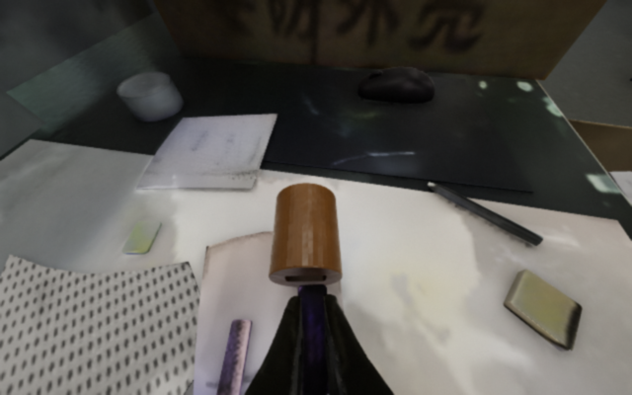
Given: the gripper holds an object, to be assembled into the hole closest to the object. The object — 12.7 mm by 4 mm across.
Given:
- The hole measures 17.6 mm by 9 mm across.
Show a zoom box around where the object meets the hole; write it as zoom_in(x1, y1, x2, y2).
zoom_in(190, 205, 380, 395)
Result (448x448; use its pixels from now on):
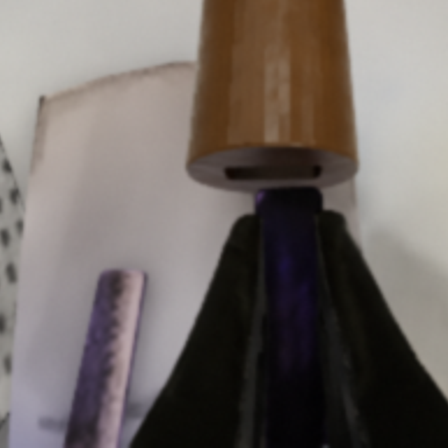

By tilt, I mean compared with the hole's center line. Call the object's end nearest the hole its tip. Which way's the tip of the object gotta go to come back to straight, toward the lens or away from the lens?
Away

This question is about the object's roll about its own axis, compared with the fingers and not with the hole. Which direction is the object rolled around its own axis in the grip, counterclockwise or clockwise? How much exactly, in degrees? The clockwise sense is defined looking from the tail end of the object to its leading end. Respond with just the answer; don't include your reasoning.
Clockwise, 7°

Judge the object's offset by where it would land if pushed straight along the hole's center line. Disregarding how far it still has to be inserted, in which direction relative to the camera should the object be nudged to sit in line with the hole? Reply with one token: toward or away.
toward

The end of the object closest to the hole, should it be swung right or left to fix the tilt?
It should be swung right.

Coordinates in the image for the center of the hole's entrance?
[273, 173]

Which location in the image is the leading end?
[287, 187]

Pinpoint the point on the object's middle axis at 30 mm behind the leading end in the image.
[294, 380]

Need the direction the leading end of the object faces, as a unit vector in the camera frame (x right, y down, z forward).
[-0.04, -0.94, 0.34]

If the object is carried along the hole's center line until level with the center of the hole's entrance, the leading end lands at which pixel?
[287, 178]

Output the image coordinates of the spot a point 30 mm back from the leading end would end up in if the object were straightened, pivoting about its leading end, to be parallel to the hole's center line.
[290, 393]
